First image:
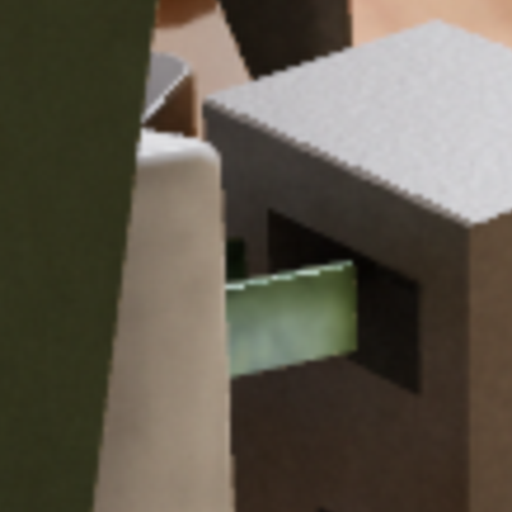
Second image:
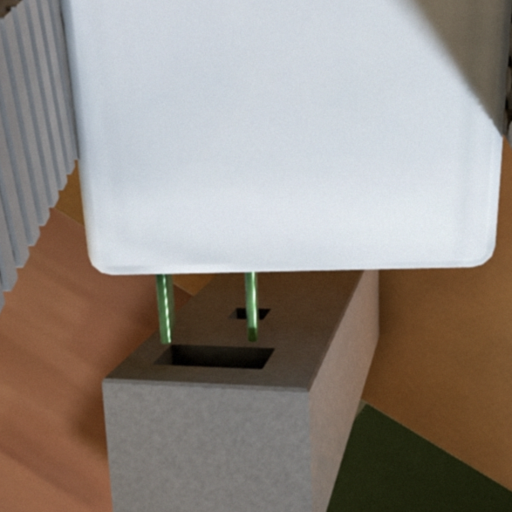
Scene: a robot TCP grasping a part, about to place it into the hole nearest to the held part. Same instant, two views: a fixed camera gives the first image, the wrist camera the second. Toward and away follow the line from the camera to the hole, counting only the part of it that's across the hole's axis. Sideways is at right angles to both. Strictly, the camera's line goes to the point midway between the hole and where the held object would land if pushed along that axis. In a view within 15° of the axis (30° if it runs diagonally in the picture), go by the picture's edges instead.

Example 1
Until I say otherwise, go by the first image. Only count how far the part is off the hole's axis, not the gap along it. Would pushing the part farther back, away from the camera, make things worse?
No
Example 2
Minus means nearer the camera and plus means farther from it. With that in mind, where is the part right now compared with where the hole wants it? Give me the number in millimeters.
-1 mm
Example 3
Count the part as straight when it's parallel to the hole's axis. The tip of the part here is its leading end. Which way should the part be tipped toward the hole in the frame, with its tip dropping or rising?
rising
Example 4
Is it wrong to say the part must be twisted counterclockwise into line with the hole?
Yes
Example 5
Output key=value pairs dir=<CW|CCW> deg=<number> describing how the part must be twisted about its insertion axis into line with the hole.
dir=CW deg=11.5
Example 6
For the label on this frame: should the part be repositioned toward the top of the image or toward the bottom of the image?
Bottom
